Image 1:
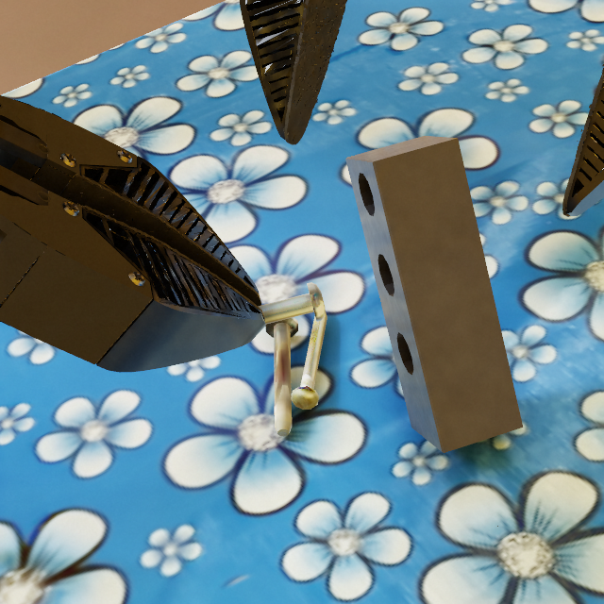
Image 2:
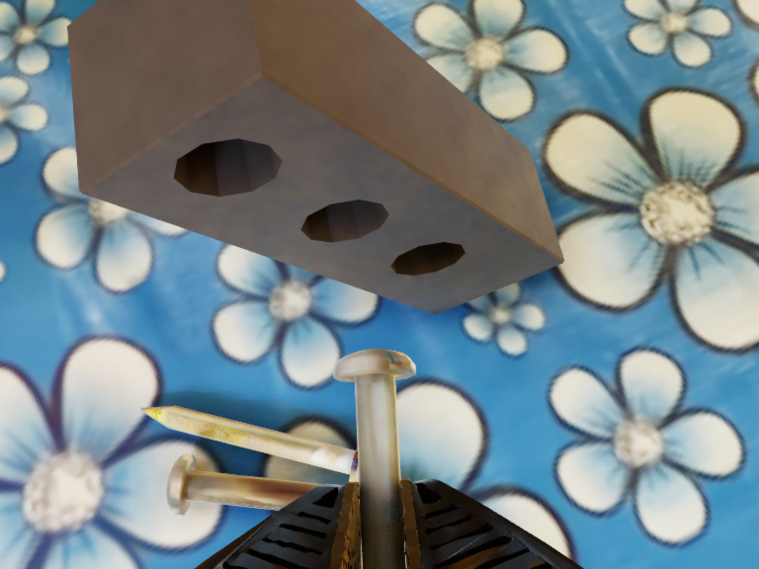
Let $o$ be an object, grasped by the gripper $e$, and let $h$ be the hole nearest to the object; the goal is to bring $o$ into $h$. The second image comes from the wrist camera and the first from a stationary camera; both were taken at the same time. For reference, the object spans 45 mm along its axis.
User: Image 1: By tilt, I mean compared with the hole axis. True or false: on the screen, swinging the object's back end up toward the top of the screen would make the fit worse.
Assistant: True
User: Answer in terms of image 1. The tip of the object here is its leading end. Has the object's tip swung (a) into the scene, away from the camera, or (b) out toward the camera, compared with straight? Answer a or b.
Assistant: b
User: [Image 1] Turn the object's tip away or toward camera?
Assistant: away
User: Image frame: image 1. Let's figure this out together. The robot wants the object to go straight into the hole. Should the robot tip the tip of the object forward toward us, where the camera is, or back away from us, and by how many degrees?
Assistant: Back away from us, 10 degrees.
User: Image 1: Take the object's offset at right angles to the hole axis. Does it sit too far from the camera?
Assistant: Yes.
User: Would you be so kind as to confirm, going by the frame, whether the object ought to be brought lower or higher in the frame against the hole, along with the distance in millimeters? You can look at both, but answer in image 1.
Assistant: Higher, 1.6 mm
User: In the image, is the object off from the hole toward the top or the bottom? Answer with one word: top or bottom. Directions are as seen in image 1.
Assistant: bottom
